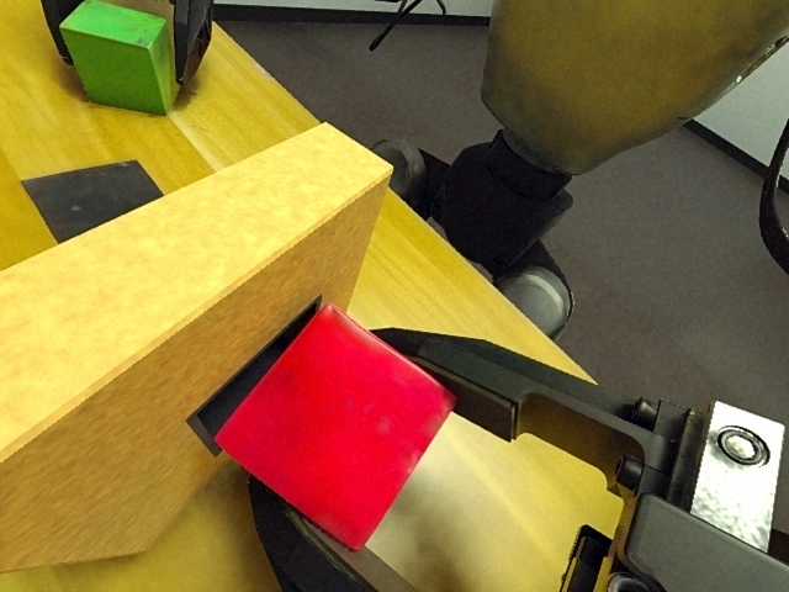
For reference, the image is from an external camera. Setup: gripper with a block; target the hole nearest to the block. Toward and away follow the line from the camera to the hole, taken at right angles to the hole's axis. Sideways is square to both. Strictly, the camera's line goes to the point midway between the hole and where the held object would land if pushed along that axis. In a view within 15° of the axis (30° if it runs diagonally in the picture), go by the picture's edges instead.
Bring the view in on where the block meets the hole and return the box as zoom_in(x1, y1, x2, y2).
zoom_in(170, 170, 490, 490)
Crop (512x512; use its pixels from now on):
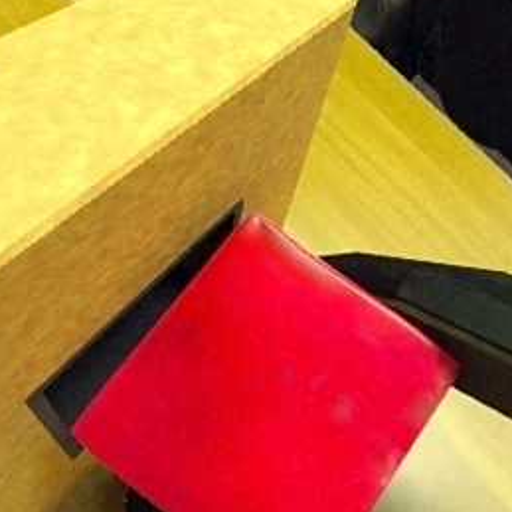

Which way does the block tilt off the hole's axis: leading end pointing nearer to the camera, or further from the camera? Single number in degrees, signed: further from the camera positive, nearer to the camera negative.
-7

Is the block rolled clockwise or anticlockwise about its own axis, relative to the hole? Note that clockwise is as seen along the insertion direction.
anticlockwise

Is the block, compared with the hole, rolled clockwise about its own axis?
no

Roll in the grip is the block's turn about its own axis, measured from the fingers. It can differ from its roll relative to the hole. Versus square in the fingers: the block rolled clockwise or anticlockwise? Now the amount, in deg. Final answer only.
7 deg anticlockwise

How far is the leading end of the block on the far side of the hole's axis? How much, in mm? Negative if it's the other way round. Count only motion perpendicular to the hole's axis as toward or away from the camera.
-8.1

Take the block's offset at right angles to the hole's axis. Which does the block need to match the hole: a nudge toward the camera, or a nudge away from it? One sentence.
It needs a nudge away from the camera.

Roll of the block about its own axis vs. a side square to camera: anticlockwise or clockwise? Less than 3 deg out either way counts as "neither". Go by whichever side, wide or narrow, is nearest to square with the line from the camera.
anticlockwise
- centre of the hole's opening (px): (156, 333)
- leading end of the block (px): (187, 313)
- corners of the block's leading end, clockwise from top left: (255, 203), (260, 242), (136, 394), (61, 435)
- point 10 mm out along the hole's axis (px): (197, 366)
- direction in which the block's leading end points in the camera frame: [-0.79, -0.61, 0.01]
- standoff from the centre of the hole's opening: 4.0 mm
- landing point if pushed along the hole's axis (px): (169, 299)
